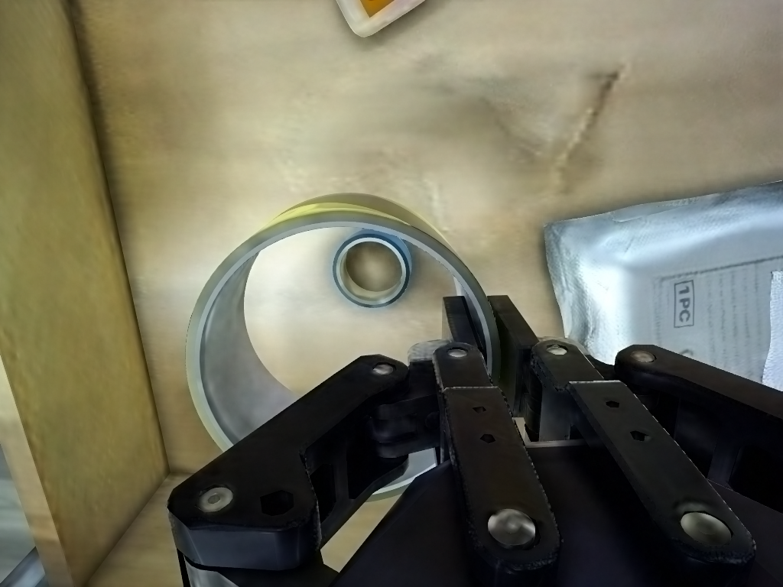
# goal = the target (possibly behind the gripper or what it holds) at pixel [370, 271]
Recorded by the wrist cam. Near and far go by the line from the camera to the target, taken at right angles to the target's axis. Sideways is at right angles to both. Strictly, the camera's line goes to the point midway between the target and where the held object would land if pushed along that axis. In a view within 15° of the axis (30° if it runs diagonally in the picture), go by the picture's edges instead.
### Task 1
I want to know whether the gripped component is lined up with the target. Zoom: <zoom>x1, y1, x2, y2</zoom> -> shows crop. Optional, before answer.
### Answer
<zoom>240, 100, 570, 430</zoom>
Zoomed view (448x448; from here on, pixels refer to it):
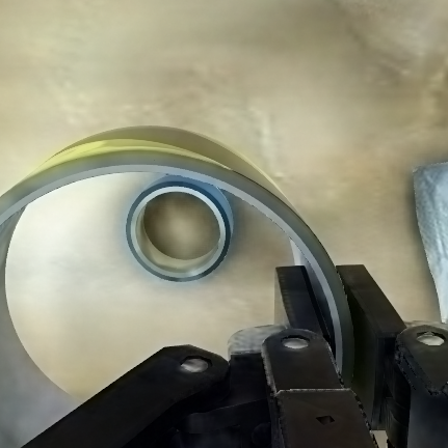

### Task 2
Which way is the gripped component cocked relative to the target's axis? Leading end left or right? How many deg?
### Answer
Left, 6 deg

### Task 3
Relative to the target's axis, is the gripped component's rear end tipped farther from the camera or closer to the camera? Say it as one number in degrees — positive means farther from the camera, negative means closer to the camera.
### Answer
-8

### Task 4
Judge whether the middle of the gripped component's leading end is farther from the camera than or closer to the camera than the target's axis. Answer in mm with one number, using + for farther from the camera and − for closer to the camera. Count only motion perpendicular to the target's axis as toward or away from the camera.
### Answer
+1.7

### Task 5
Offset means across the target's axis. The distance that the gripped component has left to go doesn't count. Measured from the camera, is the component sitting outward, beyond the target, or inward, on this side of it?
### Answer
Outward
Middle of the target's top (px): [177, 232]
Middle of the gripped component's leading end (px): [151, 287]
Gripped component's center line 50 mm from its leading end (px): [143, 360]
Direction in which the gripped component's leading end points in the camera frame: [-0.04, -0.26, 0.96]
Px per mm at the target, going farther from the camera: 2.9
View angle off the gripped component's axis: 17 deg
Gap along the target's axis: 43.0 mm
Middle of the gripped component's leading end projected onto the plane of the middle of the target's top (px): [176, 237]
